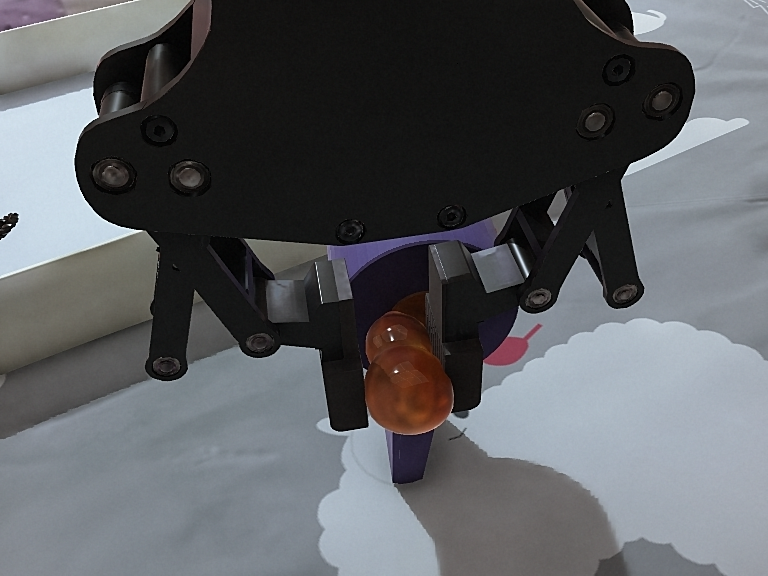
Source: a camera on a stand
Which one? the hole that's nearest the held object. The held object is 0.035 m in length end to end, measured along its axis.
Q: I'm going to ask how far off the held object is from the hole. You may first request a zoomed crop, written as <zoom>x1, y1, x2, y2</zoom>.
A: <zoom>290, 230, 580, 520</zoom>
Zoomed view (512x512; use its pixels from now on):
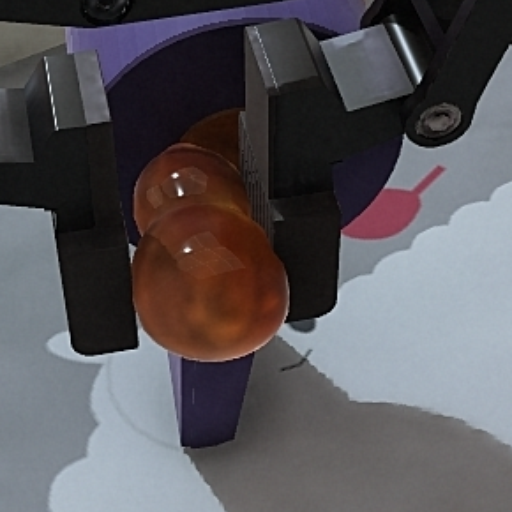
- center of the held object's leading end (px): (181, 152)
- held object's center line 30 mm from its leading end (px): (213, 301)
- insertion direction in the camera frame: [-0.11, -0.63, 0.76]
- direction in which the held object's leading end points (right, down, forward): [-0.11, -0.52, 0.85]
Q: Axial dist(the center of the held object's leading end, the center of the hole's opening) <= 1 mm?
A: yes
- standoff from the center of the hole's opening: 0.0 mm
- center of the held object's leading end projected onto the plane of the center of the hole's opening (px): (181, 152)
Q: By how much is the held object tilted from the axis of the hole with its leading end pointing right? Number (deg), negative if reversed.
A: -1.4
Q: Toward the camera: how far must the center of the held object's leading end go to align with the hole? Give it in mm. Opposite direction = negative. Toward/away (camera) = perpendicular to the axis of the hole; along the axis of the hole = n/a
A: -2.5
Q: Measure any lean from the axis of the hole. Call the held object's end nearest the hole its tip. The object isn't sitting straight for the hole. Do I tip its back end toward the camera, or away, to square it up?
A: Away
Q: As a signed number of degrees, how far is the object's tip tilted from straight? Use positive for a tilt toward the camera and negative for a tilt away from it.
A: -7.8°
